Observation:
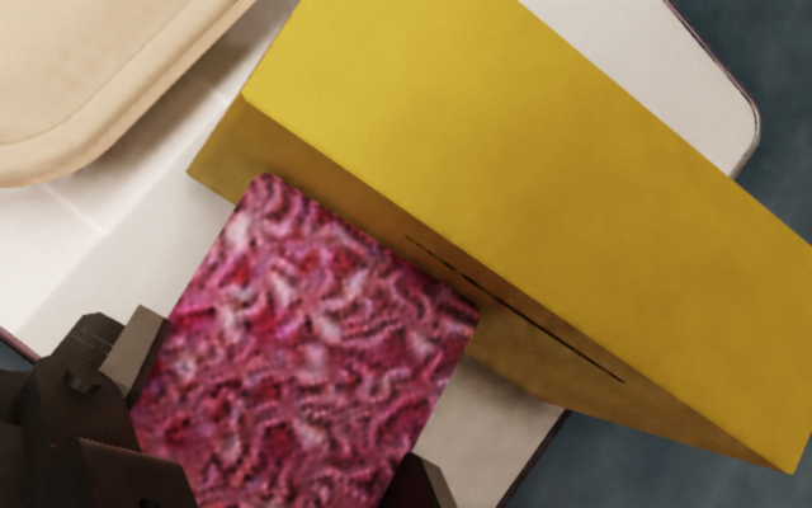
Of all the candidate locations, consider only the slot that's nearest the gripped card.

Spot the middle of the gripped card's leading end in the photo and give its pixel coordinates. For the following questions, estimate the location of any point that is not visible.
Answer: (378, 241)
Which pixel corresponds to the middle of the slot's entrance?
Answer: (518, 313)
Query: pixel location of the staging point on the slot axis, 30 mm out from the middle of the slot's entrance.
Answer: (447, 447)
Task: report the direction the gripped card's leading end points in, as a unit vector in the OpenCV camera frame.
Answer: [0.49, -0.86, 0.16]
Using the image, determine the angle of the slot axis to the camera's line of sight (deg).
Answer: 78°
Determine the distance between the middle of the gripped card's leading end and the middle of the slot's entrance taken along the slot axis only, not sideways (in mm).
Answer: 0.6 mm
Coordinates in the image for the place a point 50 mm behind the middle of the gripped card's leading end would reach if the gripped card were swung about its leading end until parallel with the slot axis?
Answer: (250, 459)
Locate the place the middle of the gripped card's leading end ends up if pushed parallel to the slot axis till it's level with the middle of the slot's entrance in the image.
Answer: (379, 239)
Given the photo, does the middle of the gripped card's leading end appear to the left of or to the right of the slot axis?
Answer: left
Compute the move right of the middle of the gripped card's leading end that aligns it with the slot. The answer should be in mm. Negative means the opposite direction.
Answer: 32.1
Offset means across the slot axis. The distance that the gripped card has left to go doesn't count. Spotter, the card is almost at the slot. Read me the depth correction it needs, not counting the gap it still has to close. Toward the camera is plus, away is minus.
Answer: +2.9 mm
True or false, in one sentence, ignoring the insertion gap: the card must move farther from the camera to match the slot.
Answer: False, it must not move farther from the camera.
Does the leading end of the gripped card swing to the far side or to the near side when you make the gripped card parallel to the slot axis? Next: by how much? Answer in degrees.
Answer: far side, 3°
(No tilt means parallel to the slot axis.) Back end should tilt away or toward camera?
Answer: toward
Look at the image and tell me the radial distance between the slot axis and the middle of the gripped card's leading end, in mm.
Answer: 32.2 mm
